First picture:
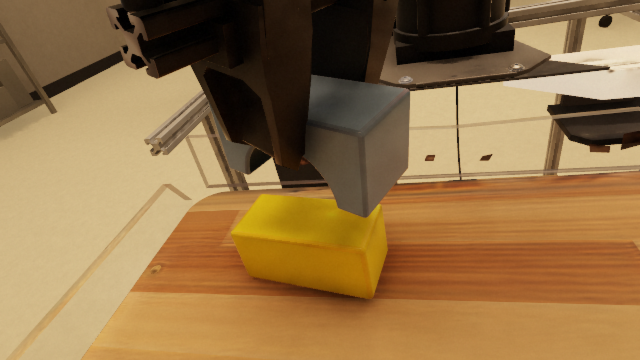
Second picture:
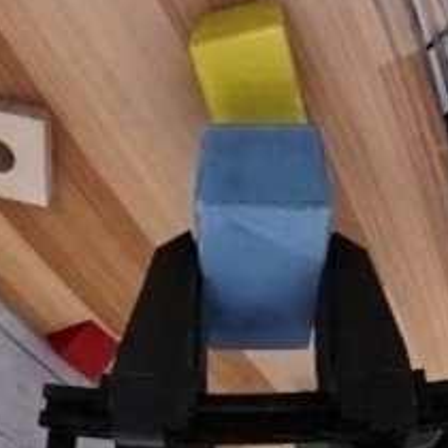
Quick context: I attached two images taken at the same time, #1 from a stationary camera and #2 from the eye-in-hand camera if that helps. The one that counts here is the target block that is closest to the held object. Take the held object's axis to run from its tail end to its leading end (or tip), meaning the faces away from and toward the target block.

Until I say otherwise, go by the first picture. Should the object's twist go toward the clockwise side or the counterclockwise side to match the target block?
counterclockwise
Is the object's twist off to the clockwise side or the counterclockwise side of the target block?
clockwise
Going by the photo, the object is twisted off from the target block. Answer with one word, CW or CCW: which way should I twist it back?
CCW
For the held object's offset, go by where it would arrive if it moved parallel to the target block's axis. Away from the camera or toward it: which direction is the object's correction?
Away from the camera.
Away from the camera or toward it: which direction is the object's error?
Toward the camera.
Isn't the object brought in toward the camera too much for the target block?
Yes
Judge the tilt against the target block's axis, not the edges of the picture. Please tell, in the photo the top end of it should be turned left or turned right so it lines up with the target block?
left
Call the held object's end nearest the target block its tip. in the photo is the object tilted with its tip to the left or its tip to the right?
left
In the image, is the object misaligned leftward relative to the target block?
No
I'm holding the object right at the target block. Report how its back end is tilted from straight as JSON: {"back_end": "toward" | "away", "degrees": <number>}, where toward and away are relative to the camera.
{"back_end": "toward", "degrees": 3.8}
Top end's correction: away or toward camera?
away
